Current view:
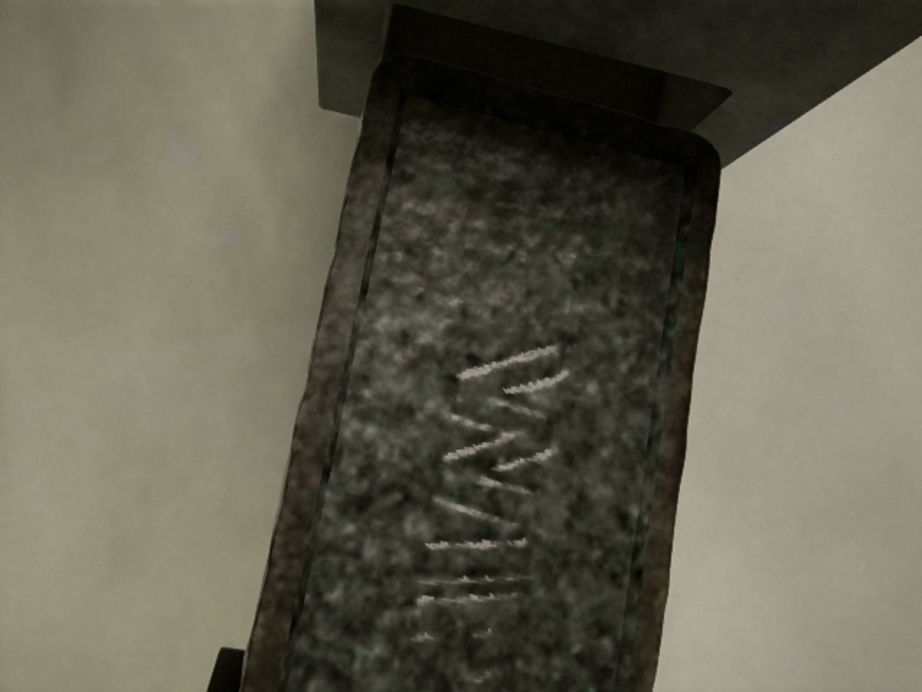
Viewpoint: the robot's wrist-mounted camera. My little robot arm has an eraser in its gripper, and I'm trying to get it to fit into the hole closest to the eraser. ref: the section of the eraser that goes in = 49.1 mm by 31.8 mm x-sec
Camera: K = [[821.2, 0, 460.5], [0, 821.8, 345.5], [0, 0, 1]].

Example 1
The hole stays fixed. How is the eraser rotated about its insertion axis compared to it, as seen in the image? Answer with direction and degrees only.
clockwise 3 degrees
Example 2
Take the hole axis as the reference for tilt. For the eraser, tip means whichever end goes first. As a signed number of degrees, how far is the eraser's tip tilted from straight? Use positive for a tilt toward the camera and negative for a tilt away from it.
-3°
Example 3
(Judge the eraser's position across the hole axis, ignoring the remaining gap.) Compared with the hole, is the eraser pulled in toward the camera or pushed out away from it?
Pulled in
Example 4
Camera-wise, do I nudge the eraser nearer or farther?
farther
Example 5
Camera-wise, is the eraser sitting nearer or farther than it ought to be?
nearer
